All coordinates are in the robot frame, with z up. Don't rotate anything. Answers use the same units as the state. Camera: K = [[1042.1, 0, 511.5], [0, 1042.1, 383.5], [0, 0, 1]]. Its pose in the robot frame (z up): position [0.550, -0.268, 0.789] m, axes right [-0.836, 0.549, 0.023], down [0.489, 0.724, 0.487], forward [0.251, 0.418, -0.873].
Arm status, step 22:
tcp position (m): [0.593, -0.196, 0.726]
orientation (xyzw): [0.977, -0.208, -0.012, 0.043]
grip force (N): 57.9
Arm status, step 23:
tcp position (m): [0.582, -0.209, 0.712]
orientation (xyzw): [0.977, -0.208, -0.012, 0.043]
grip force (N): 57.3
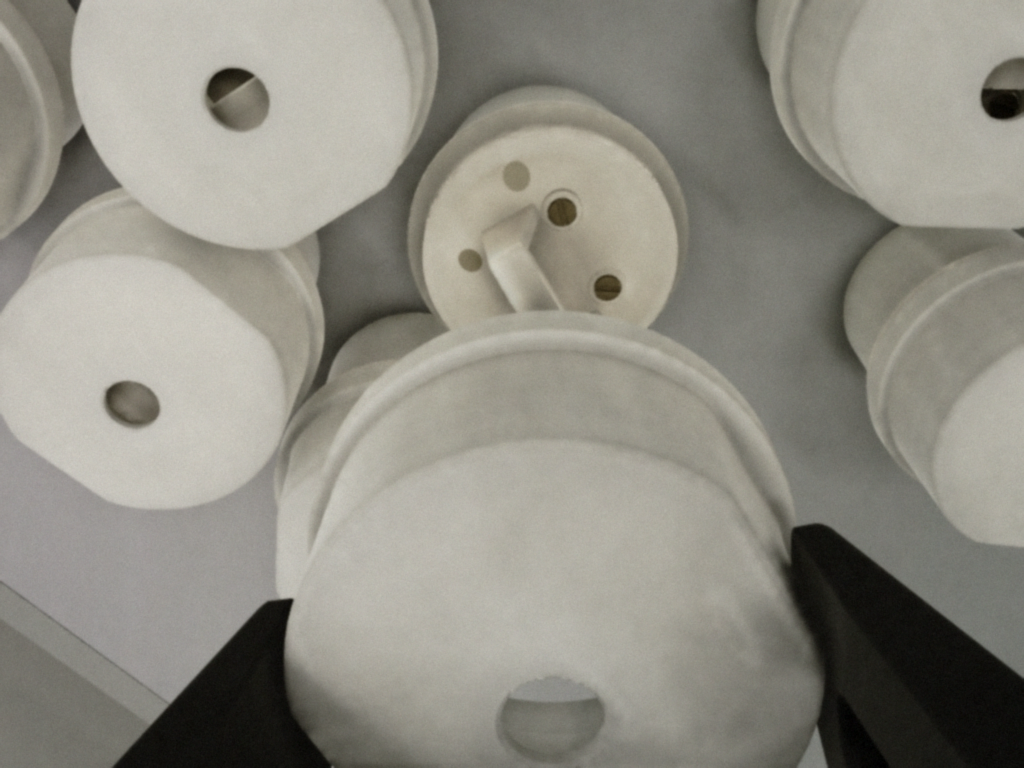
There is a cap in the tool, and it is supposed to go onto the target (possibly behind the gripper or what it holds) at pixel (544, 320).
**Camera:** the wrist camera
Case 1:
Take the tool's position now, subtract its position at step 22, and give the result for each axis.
[-0.011, -0.013, -0.014]
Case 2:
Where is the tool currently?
[0.582, -0.209, 0.712]
